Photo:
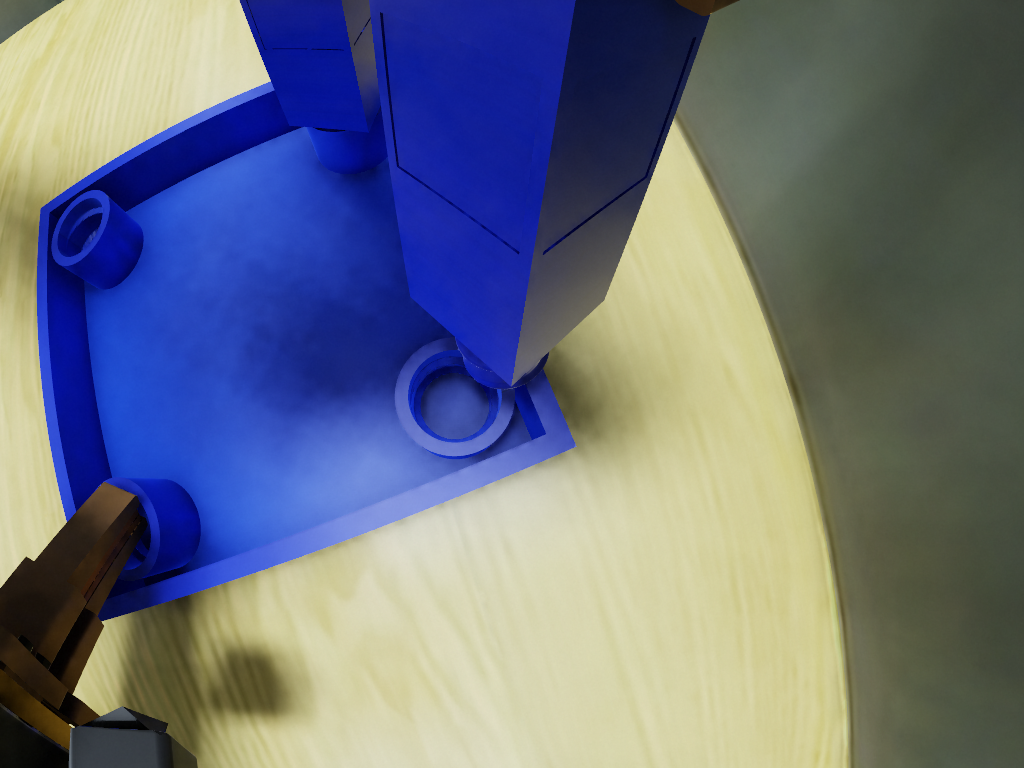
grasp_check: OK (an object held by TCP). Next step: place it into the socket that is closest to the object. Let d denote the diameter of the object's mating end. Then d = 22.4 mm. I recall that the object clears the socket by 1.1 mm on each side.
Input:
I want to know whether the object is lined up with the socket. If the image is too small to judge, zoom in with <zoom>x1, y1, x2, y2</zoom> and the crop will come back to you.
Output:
<zoom>240, 50, 740, 550</zoom>
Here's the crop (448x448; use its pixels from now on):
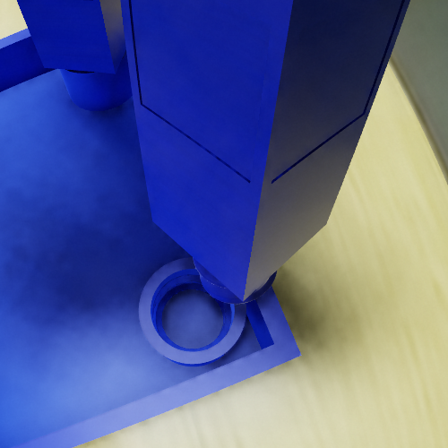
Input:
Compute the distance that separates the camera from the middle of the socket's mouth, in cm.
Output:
12.7 cm
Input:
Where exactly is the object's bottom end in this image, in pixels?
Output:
[234, 273]
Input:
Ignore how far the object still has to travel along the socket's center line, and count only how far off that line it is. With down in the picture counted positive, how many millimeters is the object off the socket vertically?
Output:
-10 mm
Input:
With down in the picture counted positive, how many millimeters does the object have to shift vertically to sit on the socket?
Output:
10 mm
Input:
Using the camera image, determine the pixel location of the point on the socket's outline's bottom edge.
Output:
[191, 352]
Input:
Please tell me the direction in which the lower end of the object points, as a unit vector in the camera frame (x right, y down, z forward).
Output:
[-0.07, 0.43, 0.90]
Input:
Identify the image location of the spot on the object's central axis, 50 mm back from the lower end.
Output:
[249, 146]
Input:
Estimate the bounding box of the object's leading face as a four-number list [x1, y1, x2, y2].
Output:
[199, 243, 269, 306]
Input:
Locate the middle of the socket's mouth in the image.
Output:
[192, 309]
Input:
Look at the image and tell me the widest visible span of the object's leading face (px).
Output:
70 px
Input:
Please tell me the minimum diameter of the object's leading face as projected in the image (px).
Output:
62 px
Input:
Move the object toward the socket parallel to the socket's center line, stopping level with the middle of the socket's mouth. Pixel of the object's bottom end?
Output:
[233, 277]
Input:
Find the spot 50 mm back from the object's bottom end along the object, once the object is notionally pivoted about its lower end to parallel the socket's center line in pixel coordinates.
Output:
[259, 204]
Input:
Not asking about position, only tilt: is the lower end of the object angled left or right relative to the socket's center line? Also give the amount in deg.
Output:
Right, 2 degrees
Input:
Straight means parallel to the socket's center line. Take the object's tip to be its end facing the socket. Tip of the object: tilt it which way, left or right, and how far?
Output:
2° to the left
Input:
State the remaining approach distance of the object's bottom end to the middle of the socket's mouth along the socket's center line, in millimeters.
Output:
Unclear from nearly end-on: roughly 0 to 14 mm. A look from the side would settle it.
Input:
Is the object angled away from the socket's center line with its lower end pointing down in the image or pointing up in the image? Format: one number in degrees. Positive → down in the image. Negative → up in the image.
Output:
15
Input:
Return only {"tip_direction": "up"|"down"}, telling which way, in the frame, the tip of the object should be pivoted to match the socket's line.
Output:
{"tip_direction": "up"}
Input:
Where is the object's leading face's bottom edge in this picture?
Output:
[235, 306]
